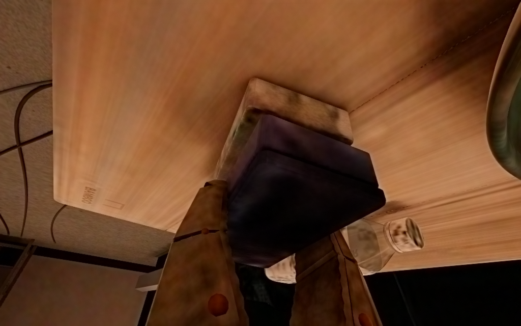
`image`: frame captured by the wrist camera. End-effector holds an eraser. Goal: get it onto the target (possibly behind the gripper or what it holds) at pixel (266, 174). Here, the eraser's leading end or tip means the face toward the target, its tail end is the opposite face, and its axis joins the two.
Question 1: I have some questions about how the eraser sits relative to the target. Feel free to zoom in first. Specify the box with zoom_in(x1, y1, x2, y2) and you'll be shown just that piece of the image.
zoom_in(150, 40, 430, 320)
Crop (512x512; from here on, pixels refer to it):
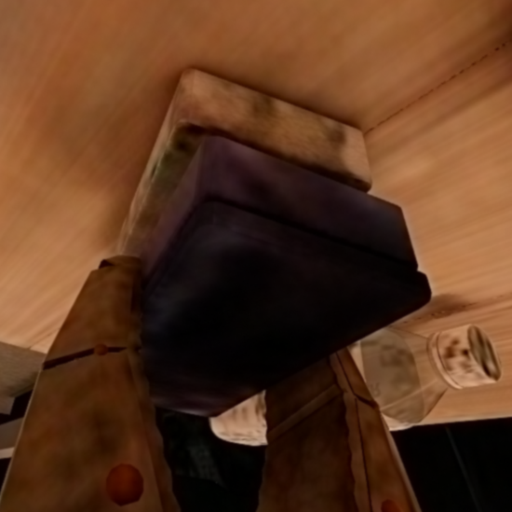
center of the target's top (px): [213, 246]
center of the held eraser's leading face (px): [213, 282]
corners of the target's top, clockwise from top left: [177, 117], [380, 186], [232, 312], [106, 284]
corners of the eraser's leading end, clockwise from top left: [208, 127], [405, 205], [215, 355], [99, 327]
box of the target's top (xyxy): [106, 117, 380, 312]
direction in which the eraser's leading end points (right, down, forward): [0.08, -0.78, 0.63]
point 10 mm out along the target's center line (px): [212, 269]
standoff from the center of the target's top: 12.6 mm
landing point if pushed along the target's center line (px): [215, 252]
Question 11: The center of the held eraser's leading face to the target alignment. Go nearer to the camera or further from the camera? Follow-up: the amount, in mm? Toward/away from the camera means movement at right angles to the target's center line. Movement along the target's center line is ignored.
4.7 mm nearer
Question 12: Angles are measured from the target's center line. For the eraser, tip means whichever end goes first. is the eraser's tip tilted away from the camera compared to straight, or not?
yes
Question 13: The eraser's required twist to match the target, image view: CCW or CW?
CCW
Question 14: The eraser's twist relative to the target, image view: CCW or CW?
CW
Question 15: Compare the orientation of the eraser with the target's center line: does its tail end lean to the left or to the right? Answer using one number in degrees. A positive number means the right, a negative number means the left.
-1
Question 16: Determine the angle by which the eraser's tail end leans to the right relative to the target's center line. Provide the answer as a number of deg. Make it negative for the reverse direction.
-1
